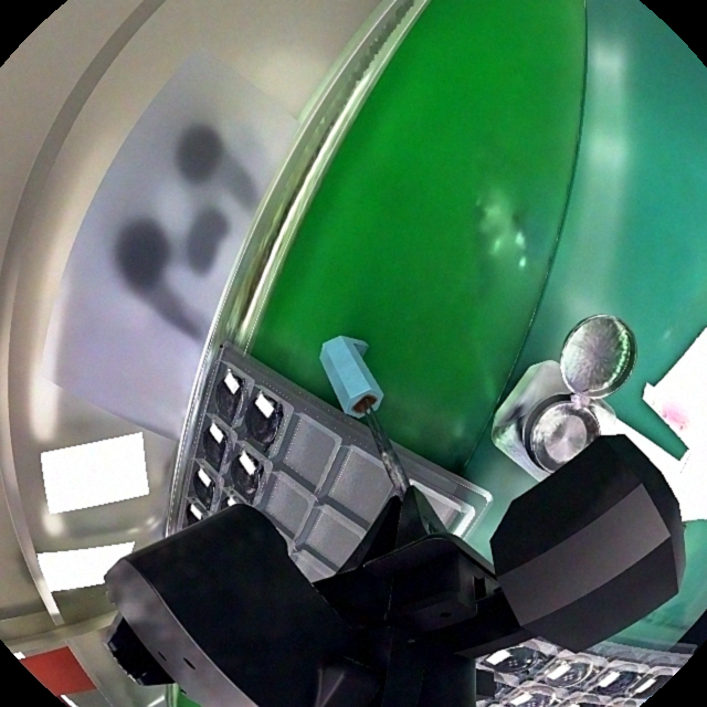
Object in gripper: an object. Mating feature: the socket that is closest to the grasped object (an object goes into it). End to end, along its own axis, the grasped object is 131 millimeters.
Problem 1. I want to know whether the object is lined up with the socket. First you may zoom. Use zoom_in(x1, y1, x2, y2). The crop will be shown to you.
zoom_in(290, 380, 410, 500)
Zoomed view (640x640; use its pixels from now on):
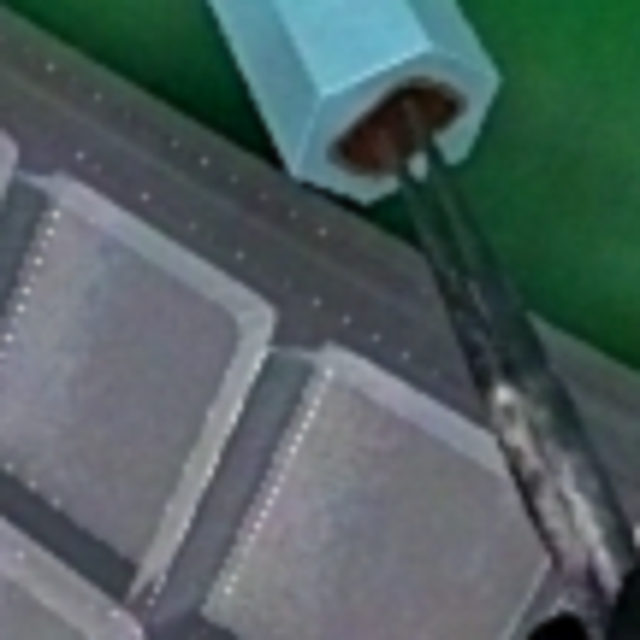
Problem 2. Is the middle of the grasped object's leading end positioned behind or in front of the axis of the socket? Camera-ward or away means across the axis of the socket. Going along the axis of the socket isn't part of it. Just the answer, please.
in front
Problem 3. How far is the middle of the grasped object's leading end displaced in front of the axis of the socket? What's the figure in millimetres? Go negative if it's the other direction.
4.1
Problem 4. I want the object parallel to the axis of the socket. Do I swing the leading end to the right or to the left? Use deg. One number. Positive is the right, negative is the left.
-3
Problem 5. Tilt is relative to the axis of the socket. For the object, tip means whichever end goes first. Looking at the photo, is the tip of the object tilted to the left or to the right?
To the right.
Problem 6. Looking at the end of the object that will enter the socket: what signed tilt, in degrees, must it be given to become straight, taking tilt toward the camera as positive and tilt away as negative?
-5°
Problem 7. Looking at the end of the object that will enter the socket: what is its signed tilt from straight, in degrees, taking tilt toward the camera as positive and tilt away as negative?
5°
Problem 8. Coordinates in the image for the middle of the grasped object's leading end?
(396, 116)
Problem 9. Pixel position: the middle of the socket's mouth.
(397, 129)
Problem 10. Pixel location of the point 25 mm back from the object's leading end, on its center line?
(476, 291)
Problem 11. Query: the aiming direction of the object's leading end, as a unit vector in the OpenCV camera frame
[-0.33, -0.69, 0.65]
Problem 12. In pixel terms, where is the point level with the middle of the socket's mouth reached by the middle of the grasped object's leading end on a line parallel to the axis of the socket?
(392, 109)
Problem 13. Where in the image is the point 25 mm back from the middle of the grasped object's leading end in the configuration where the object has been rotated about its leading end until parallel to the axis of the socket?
(484, 278)
